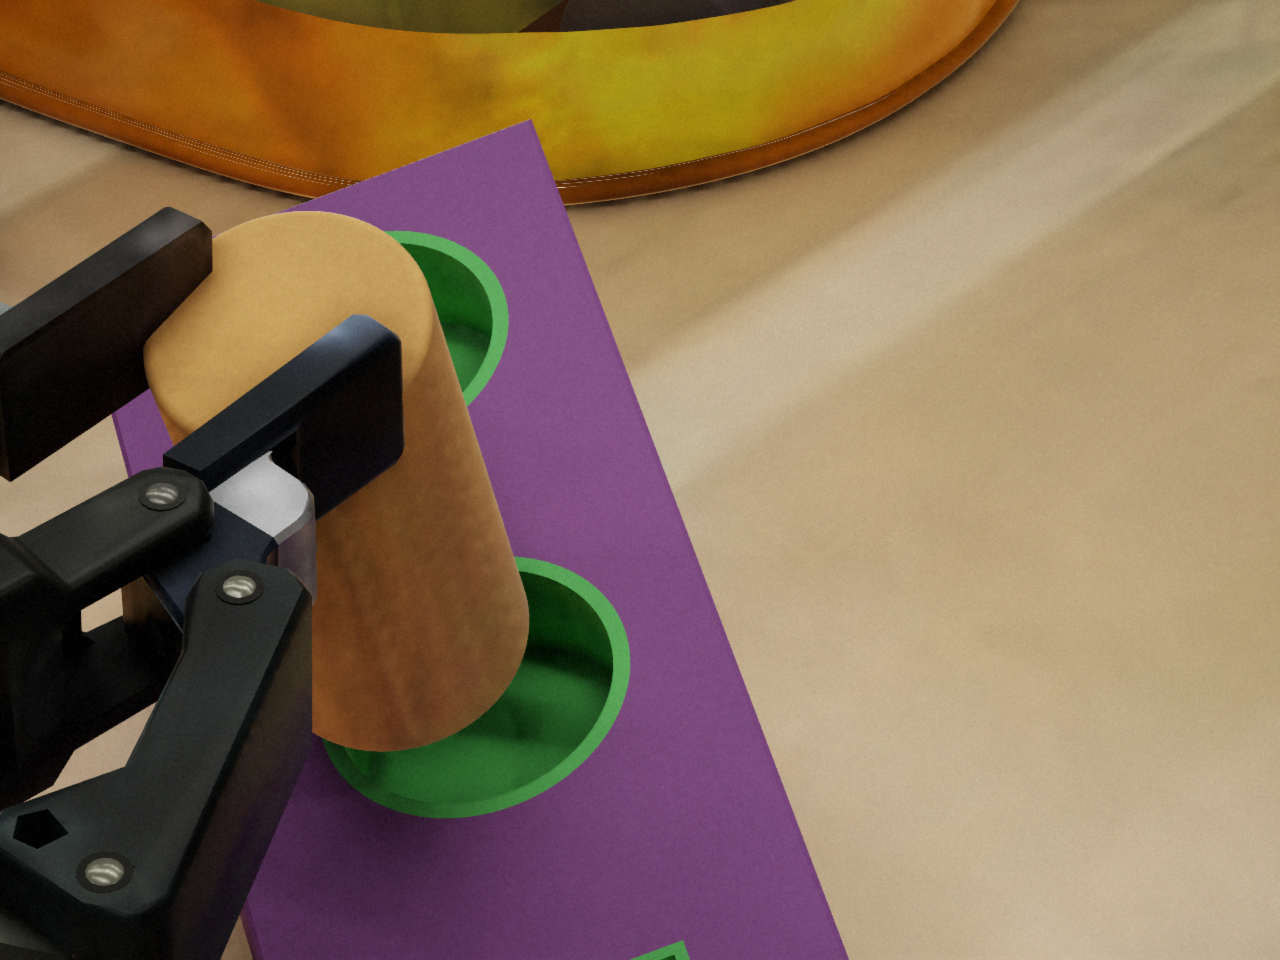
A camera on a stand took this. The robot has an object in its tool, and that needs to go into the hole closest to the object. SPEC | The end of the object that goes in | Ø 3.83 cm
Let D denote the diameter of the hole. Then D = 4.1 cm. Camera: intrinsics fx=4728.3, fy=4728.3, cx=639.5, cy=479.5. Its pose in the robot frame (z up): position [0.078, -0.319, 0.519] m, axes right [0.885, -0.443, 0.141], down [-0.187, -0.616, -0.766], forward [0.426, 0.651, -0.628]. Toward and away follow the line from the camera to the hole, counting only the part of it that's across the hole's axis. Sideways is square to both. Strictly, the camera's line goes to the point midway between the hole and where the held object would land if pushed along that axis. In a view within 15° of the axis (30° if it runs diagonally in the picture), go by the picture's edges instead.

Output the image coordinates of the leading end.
(398, 636)
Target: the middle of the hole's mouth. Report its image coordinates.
(473, 684)
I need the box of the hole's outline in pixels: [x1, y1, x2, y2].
[335, 570, 613, 802]
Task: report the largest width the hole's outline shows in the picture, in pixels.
287 px
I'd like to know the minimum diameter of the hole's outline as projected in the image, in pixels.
221 px
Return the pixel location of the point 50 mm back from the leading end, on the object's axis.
(324, 438)
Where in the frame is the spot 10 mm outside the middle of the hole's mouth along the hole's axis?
(455, 642)
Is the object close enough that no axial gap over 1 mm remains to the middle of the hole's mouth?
no
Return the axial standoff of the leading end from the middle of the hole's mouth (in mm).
9.8 mm
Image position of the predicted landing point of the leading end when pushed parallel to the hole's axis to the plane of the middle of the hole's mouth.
(416, 678)
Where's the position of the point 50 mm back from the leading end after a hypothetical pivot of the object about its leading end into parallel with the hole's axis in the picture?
(297, 410)
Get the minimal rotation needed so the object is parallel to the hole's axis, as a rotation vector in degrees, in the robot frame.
[-7, -1, -3]
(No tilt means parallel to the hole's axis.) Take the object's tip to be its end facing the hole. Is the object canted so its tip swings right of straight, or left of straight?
Left
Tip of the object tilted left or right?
Left
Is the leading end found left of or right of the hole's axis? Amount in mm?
left, 7.0 mm
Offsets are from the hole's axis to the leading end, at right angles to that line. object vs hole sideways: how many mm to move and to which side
7.0 mm, right
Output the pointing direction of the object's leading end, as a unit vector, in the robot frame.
[0.38, 0.13, -0.91]
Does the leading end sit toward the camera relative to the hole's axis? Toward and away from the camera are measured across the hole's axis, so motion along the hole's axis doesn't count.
no
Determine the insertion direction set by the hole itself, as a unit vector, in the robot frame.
[0.40, 0.00, -0.91]
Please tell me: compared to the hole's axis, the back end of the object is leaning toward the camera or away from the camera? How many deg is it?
toward, 7 deg
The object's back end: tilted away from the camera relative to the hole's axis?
no
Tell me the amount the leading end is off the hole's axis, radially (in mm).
8.8 mm
